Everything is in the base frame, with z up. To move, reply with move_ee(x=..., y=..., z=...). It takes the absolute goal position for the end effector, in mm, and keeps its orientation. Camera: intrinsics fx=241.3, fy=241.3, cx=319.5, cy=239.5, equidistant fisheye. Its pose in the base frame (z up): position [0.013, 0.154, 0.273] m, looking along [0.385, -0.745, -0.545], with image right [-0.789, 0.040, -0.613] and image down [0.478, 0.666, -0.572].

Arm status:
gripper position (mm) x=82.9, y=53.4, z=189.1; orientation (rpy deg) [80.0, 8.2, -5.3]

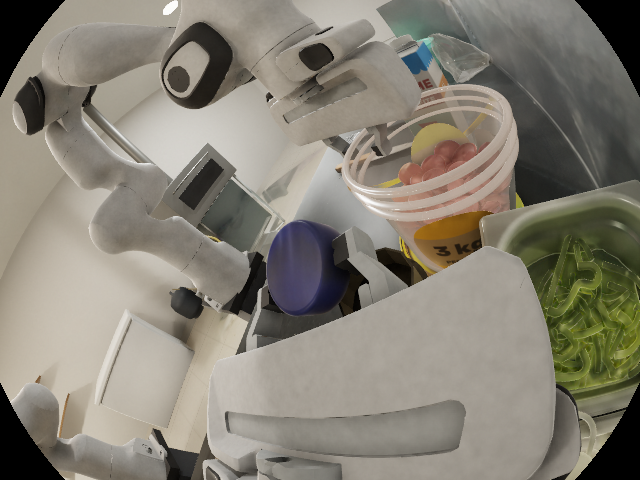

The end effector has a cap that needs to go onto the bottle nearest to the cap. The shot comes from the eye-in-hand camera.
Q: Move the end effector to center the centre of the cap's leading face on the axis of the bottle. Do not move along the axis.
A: move_ee(x=54.1, y=71.4, z=189.1)
